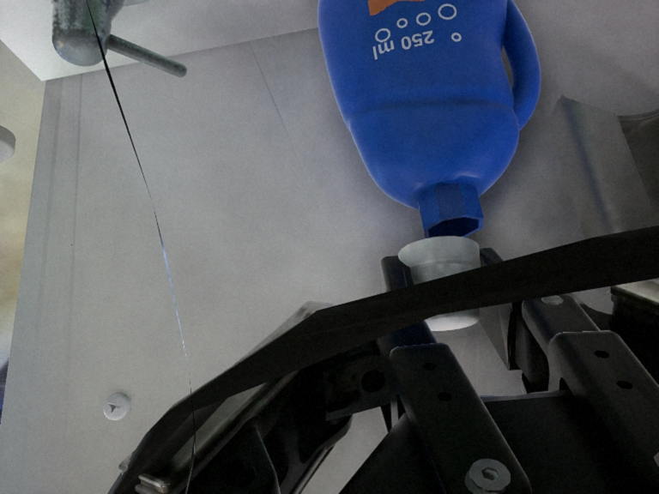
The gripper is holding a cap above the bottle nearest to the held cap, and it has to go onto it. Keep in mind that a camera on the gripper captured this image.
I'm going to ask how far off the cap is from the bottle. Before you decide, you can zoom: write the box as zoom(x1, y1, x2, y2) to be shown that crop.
zoom(330, 190, 530, 390)
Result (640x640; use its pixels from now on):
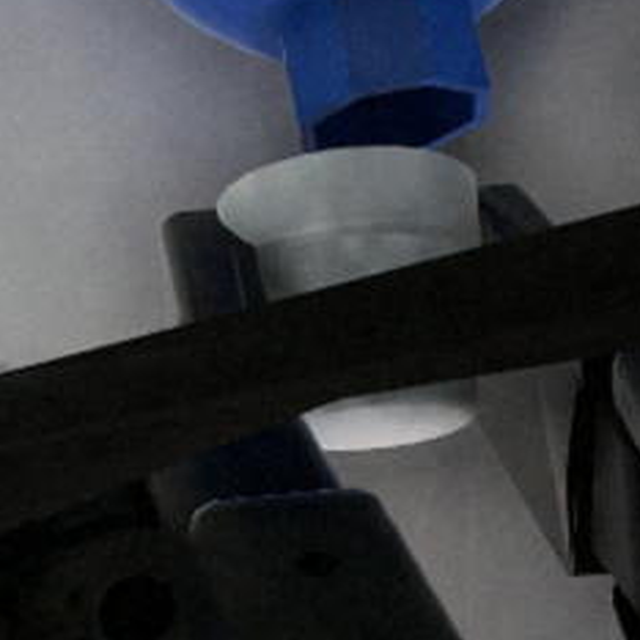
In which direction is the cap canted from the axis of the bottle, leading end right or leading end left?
right
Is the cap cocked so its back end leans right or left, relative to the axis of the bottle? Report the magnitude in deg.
left, 3 degrees
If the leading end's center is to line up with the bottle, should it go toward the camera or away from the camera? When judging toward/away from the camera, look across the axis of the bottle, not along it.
away
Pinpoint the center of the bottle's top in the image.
(393, 122)
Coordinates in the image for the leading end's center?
(343, 192)
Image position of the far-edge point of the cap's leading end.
(354, 233)
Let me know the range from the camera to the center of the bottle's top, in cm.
17.2 cm
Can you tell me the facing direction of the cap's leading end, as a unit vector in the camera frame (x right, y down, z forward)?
[-0.06, -0.93, 0.37]
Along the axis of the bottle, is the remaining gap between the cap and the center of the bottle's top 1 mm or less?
no
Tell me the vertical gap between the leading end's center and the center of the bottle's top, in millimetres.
7 mm
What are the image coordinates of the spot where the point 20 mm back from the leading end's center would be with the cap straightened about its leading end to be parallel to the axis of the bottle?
(384, 389)
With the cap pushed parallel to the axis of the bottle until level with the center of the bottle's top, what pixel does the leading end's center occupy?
(330, 128)
